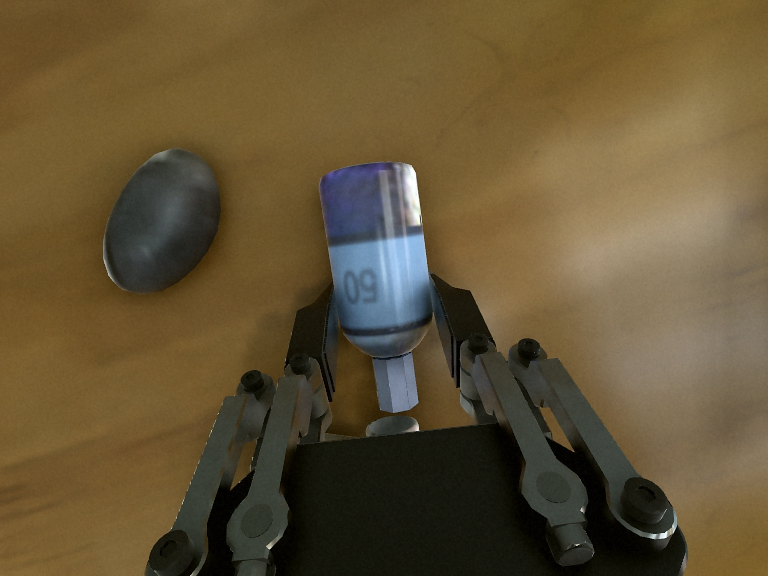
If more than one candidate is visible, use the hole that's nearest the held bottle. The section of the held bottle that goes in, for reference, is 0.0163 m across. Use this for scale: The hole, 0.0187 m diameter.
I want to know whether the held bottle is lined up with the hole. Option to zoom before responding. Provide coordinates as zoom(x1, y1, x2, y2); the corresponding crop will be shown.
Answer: zoom(260, 280, 480, 500)
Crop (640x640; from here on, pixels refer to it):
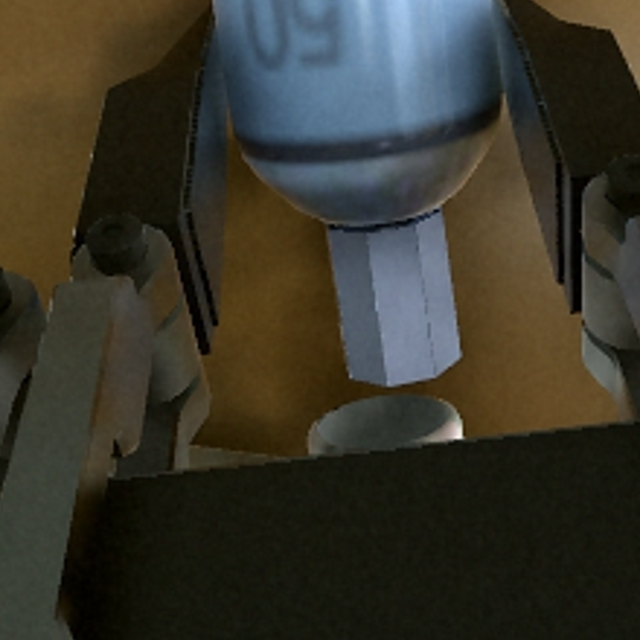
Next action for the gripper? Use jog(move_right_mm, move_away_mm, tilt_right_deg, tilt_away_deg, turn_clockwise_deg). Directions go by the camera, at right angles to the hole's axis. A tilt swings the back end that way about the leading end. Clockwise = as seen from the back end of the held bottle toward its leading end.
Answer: jog(-3.9, -2.8, 1, 6, 0)
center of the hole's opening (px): (383, 420)
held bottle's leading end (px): (401, 358)
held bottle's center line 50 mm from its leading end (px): (355, 22)
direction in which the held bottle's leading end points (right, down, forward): [0.14, 0.98, 0.13]
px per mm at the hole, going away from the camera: 2.7
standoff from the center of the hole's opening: 8 mm
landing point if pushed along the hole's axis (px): (408, 409)
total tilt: 5.9°
